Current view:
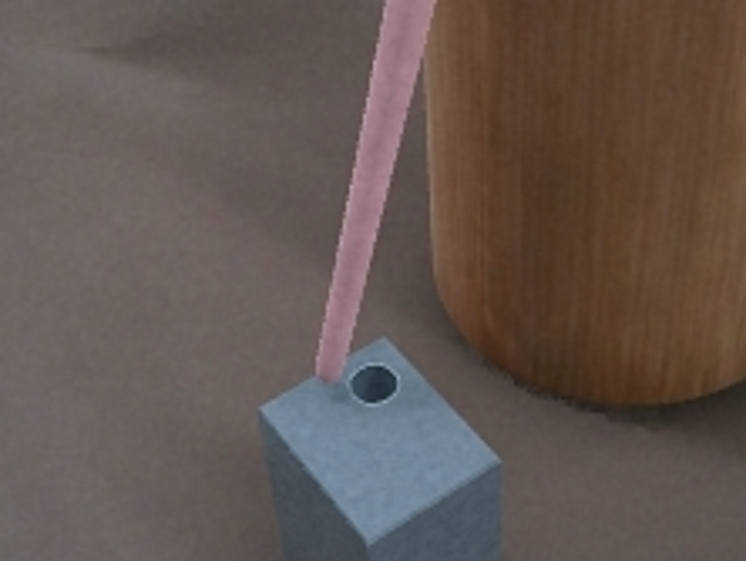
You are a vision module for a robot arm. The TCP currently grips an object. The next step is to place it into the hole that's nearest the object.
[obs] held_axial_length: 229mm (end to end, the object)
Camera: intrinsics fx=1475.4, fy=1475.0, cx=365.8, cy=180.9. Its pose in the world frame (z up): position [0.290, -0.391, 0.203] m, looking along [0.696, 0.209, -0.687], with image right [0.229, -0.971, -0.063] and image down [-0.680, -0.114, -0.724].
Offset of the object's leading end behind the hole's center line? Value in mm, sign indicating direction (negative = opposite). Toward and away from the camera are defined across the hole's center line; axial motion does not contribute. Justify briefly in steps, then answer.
Lower end at (326, 381), hole at (374, 384)
Gap along the axis ≈ 3.0 mm
Pushed straight in, it lands at (328, 393)
Its miss has a component of 3.9 px toward the viewer
Scale that way ≈ 5.05 px/mm
Offset = 3.9 / 5.05 = 0.8 mm
Answer: -0.8
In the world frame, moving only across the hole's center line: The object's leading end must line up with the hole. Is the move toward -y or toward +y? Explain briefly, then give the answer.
Move to the right ≈ 7.3 mm, along [0.32, -0.95, 0.00]
Move away from the viewer ≈ 0.8 mm, along [0.95, 0.32, 0.00]
y: 7.3 × -0.95 + 0.8 × 0.32 = -6.7 mm
Answer: -y
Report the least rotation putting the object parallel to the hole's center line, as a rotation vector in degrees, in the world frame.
[-11, -12, 0]
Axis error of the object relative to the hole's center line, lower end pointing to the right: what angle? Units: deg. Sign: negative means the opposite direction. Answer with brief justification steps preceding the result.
Lower end at (326, 381)
50 mm back along its center line: (386, 108)
If it were straight, that would be at (295, 140)
The difference has a component of 94.8 px to the right
At about 7.51 px/mm, that's 94.8 / 7.51 = 12.6 mm
Its back end leans asin(12.6 / 50) = 15° that way, so its lower end points to the left
Answer: -15
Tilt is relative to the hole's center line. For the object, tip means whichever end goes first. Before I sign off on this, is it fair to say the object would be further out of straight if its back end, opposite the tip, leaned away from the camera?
Yes
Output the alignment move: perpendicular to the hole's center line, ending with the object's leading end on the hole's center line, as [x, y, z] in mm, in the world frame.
[3.1, -6.6, 0.0]
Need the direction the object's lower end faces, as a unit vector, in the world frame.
[-0.21, 0.20, -0.96]
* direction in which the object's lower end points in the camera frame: [-0.18, 0.81, 0.55]
